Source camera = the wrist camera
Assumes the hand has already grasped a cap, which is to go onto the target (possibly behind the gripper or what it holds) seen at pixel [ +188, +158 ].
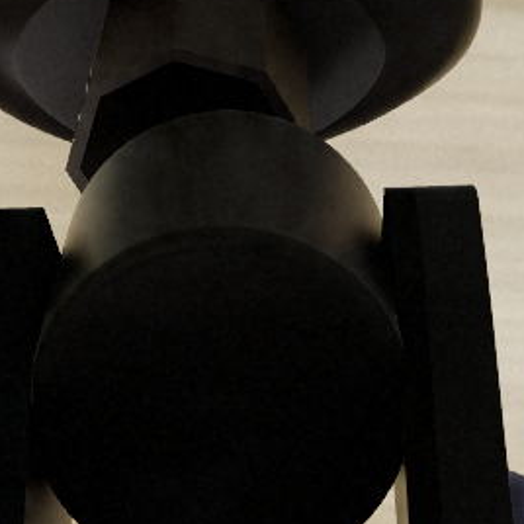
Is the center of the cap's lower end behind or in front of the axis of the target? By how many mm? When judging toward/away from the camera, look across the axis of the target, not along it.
1.8 mm behind
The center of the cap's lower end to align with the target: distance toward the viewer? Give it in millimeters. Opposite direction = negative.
1.8
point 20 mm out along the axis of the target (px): (177, 267)
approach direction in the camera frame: [0.02, -0.38, 0.93]
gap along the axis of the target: 16.4 mm
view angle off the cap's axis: 24°
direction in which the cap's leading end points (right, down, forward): [0.01, -0.23, 0.97]
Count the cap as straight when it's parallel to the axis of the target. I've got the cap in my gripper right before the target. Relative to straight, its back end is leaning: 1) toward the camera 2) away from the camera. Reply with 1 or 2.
1
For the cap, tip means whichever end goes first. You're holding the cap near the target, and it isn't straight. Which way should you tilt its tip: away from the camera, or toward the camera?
toward
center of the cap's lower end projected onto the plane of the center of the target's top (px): (230, 177)
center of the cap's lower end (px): (226, 265)
